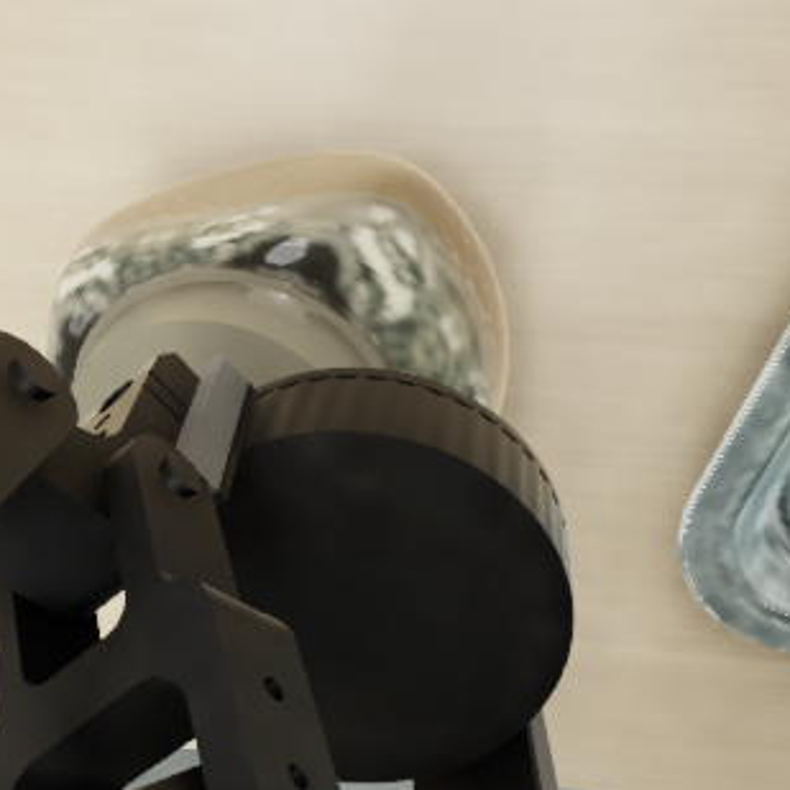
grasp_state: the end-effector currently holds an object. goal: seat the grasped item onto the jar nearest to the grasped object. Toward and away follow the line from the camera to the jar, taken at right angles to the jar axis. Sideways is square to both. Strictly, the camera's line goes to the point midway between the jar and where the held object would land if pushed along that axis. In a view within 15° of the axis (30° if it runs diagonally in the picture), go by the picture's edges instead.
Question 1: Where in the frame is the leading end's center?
(363, 553)
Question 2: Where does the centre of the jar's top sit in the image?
(215, 471)
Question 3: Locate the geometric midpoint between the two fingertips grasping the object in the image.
(341, 567)
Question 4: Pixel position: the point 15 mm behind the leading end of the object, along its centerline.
(354, 610)
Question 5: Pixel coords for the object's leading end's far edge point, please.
(293, 690)
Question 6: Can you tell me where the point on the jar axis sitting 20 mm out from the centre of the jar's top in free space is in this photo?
(179, 533)
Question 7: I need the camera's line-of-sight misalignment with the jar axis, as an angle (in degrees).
35°
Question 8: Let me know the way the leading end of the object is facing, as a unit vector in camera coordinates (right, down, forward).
[0.06, -0.57, 0.82]
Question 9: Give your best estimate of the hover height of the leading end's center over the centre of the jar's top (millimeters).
18.2 mm
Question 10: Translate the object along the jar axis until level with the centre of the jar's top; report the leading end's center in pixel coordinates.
(381, 493)
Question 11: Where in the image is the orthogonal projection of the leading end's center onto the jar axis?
(183, 527)
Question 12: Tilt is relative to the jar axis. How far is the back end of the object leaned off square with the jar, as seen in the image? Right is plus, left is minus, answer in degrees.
5°
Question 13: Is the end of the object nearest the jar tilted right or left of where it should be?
left
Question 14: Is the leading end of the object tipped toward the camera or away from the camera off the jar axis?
away
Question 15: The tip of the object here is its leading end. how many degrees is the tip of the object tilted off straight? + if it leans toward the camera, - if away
-2°
